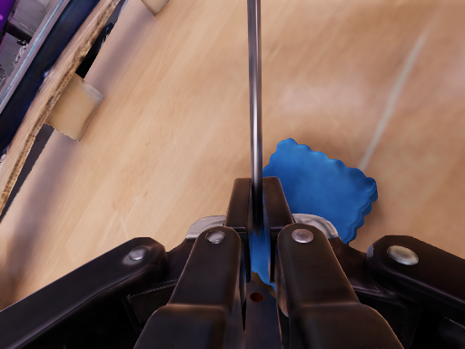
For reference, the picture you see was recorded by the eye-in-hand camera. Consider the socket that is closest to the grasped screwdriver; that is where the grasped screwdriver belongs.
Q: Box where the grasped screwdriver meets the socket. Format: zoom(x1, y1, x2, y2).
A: zoom(180, 170, 330, 320)
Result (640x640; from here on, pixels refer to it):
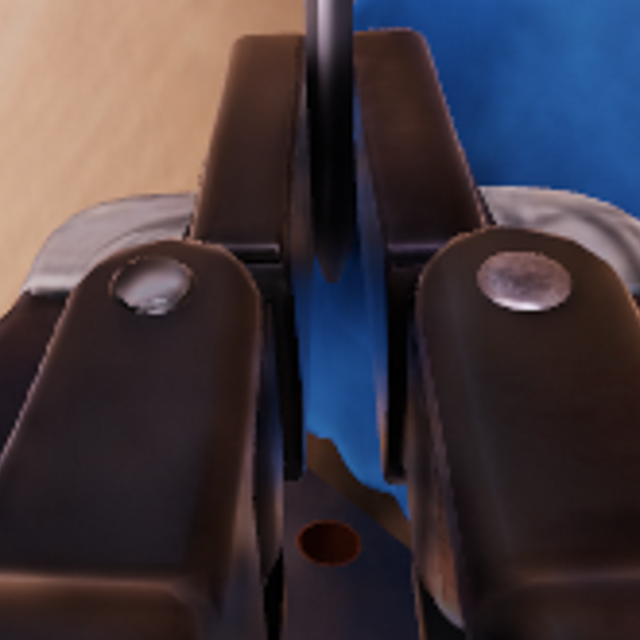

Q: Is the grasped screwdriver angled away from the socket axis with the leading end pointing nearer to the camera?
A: no

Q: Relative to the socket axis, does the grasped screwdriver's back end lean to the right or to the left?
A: left

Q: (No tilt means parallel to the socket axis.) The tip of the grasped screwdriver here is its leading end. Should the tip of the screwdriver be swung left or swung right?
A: It should be swung left.

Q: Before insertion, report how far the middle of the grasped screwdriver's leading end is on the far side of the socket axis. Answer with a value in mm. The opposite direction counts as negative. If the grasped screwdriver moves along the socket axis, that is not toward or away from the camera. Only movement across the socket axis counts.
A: +2.0

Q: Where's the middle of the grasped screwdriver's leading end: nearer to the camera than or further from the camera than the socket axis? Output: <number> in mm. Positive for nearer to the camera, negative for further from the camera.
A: -2.0

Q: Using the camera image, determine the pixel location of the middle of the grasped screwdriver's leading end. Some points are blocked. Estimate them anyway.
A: (332, 278)

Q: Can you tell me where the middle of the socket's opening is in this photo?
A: (329, 542)

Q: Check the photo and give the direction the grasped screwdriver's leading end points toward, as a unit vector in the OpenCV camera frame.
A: [0.06, 0.96, 0.26]

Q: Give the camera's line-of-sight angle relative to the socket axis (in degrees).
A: 51°

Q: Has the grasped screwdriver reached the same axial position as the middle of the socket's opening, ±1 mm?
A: no

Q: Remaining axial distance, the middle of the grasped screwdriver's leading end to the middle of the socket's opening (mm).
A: 28.5 mm

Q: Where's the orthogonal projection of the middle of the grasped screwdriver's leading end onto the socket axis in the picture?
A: (334, 288)

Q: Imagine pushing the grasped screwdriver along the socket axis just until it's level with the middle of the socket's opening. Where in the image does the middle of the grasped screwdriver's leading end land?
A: (327, 528)
